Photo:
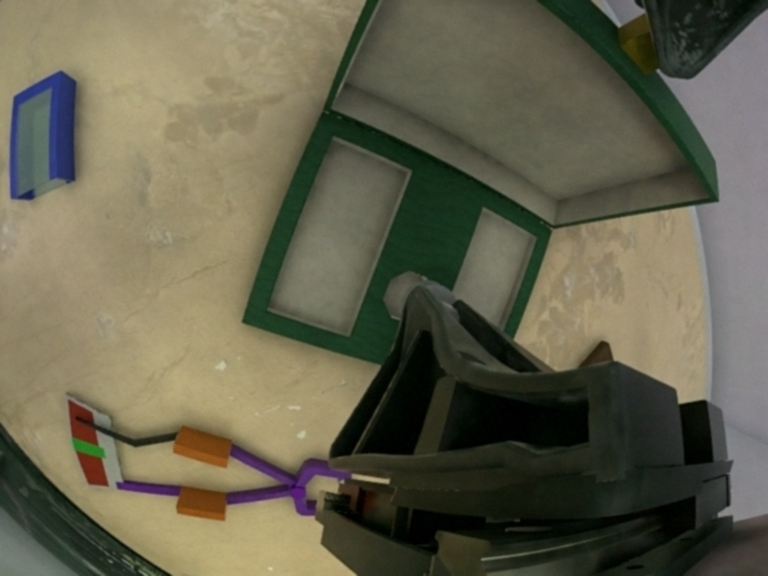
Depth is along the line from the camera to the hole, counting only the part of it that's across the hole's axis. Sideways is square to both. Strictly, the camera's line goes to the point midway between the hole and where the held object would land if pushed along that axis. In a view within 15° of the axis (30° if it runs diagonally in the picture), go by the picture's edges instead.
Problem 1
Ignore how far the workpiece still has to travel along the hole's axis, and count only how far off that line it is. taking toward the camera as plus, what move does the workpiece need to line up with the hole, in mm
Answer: -3.9 mm
